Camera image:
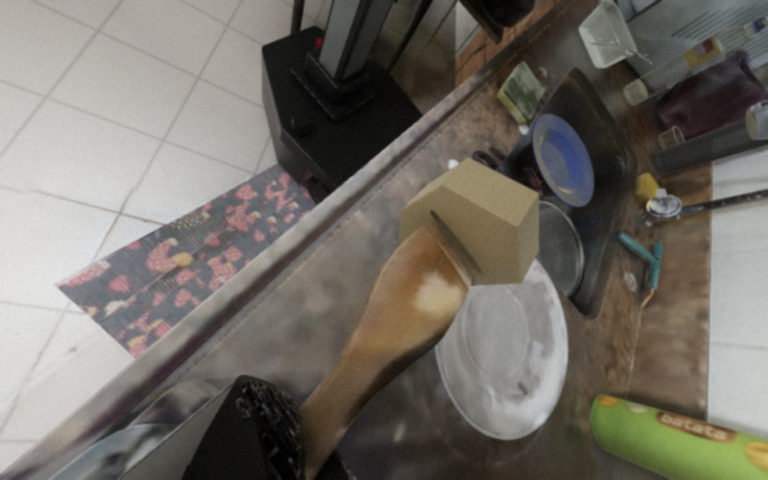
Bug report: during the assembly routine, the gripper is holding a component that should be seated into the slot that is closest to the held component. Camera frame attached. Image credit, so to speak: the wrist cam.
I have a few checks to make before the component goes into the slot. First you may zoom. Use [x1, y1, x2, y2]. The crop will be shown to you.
[210, 60, 630, 480]
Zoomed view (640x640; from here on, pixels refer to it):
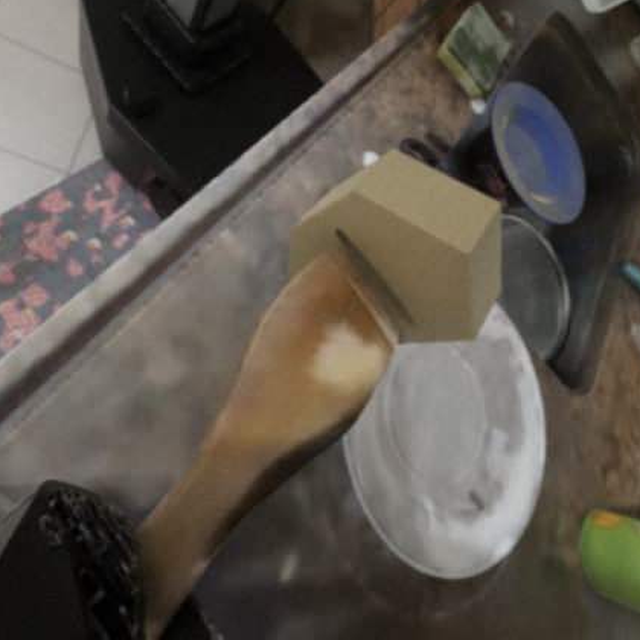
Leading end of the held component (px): (367, 289)
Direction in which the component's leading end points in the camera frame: [0.56, -0.48, 0.68]

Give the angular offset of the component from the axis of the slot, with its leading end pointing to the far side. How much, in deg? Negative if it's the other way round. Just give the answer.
16

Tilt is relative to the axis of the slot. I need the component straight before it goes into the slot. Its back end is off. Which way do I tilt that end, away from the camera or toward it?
Away from the camera.

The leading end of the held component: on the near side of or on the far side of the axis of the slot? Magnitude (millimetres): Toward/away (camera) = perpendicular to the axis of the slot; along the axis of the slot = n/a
1.8 mm to the far side

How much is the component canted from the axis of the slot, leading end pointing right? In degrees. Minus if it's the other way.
-1

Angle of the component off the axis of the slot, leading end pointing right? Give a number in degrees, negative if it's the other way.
-1
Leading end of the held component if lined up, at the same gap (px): (369, 288)
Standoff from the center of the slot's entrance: 6.9 mm
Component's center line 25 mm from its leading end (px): (346, 317)
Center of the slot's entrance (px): (376, 279)
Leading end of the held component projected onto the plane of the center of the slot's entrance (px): (374, 280)
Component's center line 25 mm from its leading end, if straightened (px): (340, 324)
